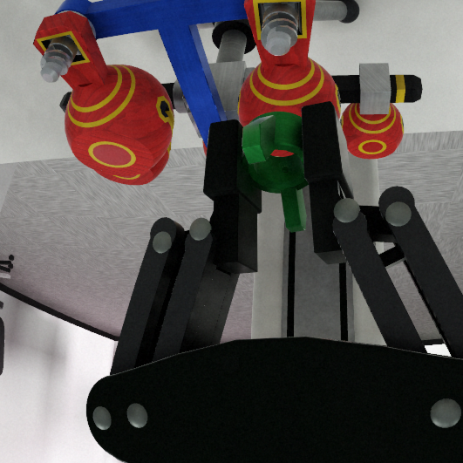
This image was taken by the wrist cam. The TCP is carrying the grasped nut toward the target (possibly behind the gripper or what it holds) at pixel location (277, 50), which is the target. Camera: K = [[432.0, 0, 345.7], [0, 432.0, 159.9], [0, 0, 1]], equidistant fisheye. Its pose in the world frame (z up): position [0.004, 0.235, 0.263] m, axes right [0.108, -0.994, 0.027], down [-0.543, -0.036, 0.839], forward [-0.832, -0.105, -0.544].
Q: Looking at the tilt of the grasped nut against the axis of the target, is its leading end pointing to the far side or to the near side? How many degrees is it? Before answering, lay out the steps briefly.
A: Leading end at [280, 137]
10 mm back along its center line: [278, 167]
If it were straight, that would be at [277, 171]
The difference has a component of 3.6 px to the near side
At about 2.23 px/mm, that's 3.6 / 2.23 = 1.6 mm
Its rear end leans asin(1.6 / 10) = 9° that way, so its leading end points to the far side
Final answer: 9° to the far side
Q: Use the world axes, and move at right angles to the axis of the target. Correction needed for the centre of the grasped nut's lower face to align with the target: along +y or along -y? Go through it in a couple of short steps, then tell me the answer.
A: Move right ≈ -2.9 mm, along [-0.08, -1.00, 0.00]
Move to the far side ≈ -2.2 mm, along [-1.00, 0.08, 0.00]
y: -2.9 × -1.0 + -2.2 × 0.08 = 2.7 mm
Final answer: +y
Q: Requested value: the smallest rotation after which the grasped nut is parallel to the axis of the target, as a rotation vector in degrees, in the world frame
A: [-1, -9, 0]
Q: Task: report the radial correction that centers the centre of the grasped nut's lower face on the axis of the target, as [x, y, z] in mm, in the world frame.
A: [2.4, 2.7, 0.0]
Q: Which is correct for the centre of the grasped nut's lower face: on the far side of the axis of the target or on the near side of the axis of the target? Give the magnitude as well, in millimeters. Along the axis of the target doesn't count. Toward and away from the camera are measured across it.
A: 2.2 mm to the far side
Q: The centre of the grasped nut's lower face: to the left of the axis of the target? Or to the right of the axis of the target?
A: Right
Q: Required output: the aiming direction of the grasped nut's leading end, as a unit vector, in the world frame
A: [-0.16, 0.02, -0.99]
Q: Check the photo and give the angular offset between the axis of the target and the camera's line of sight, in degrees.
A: 43
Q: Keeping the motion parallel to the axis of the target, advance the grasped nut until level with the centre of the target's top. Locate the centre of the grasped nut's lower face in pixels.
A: [287, 56]
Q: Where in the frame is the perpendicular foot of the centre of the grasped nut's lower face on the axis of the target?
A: [269, 130]
